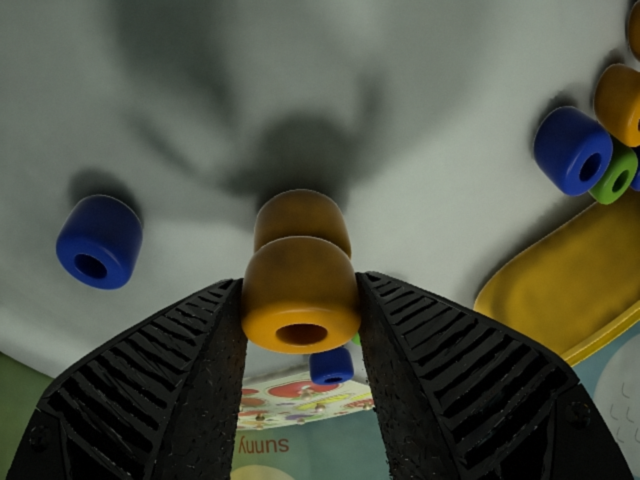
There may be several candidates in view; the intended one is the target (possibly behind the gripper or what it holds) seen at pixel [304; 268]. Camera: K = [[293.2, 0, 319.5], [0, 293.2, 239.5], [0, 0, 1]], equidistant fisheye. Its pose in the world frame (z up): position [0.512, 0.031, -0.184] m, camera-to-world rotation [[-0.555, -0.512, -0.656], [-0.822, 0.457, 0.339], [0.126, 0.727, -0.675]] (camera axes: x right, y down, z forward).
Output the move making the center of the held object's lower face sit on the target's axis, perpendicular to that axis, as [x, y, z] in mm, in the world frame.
[-3.4, 0.7, 0.0]
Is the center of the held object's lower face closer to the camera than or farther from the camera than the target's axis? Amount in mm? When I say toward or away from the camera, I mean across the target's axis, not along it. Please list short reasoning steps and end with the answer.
Leading end at [299, 268], target at [304, 268]
Gap along the axis ≈ 2.4 mm
Pushed straight on, it lands at [298, 261]
Its miss has a component of 7.4 px closer to the camera
Scale that way ≈ 2.29 px/mm
Offset = 7.4 / 2.29 = 3.2 mm
So: Closer, 3.2 mm
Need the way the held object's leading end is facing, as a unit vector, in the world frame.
[-0.04, -0.04, -1.00]
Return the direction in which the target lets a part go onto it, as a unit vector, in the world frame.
[0.00, 0.00, -1.00]
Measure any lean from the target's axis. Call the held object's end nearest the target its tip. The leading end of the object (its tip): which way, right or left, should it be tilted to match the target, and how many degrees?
Left, 3°
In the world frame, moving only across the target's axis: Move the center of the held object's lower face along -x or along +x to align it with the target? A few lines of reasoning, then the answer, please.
Move right ≈ 1.3 mm, along [-0.54, -0.84, 0.00]
Move farther from the camera ≈ 3.2 mm, along [-0.84, 0.54, 0.00]
x: 1.3 × -0.54 + 3.2 × -0.84 = -3.4 mm
So: -x
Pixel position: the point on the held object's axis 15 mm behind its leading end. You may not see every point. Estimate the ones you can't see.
[301, 319]
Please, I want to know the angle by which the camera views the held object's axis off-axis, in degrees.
52°
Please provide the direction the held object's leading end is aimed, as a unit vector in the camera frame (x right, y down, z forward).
[-0.07, -0.73, 0.68]
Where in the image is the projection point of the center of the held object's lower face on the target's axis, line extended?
[305, 275]
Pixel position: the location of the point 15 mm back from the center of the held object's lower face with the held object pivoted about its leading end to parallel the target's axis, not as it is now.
[304, 319]
